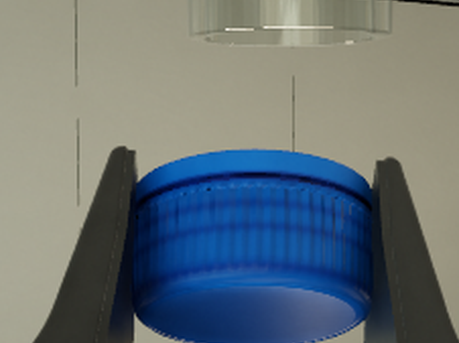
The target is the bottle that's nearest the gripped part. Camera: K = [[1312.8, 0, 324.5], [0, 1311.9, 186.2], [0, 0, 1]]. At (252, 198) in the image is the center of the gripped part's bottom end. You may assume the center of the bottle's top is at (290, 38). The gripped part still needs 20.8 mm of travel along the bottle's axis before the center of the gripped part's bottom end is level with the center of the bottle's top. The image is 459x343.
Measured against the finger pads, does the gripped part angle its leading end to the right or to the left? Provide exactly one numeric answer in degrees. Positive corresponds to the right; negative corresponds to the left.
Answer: -2

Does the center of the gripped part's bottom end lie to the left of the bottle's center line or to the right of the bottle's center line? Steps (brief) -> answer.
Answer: Leading end at (252, 198), bottle at (290, 38)
Gap along the axis ≈ 20.8 mm
Pushed straight on, it lands at (250, 41)
Its miss has a component of 39.5 px to the left
Scale that way ≈ 7.63 px/mm
Offset = 39.5 / 7.63 = 5.2 mm
Answer: Left

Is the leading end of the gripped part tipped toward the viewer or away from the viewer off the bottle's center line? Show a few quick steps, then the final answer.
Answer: If it were straight, the gripped part would be seen about 91° from end-on
It's seen about 68° from end-on
Its tail end leans 91 - 68 = 23° toward the viewer, so its leading end points away from the viewer
Answer: Away

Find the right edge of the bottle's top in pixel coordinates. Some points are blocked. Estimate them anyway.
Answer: (392, 37)

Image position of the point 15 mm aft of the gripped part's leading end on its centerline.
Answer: (253, 306)

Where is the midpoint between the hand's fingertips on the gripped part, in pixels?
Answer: (262, 182)

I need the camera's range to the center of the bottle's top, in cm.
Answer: 17.2 cm

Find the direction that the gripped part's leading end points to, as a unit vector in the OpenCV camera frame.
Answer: [-0.03, -0.92, 0.39]
